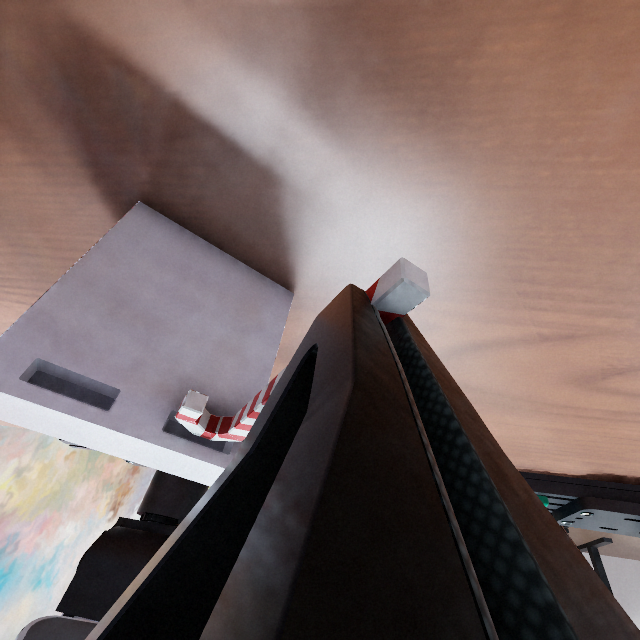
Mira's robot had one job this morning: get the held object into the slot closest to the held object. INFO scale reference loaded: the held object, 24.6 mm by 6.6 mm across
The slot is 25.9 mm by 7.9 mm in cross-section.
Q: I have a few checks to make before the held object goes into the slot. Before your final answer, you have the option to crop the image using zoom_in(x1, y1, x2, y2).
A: zoom_in(140, 240, 430, 530)
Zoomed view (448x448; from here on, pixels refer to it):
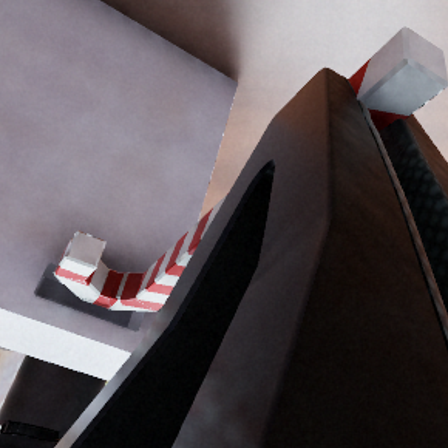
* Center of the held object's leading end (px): [100, 291]
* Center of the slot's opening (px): [94, 297]
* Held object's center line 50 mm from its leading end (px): [187, 202]
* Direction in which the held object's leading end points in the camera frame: [-0.53, 0.53, 0.66]
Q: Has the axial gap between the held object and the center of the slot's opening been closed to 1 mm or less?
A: Yes
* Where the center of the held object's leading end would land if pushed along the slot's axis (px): [99, 292]
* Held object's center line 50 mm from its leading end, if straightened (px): [197, 218]
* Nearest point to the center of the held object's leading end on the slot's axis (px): [95, 296]
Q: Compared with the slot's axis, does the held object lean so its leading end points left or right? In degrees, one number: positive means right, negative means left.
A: +3
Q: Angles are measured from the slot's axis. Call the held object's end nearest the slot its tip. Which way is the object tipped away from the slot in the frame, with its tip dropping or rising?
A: dropping
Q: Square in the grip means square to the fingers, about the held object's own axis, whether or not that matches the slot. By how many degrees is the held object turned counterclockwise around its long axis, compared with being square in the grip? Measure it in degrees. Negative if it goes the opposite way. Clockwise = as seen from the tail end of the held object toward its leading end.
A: +1
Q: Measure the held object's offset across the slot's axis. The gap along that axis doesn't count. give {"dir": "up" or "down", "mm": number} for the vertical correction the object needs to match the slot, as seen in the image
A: {"dir": "down", "mm": 1.3}
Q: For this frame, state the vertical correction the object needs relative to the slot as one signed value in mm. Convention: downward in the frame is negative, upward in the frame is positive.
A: -1.3 mm
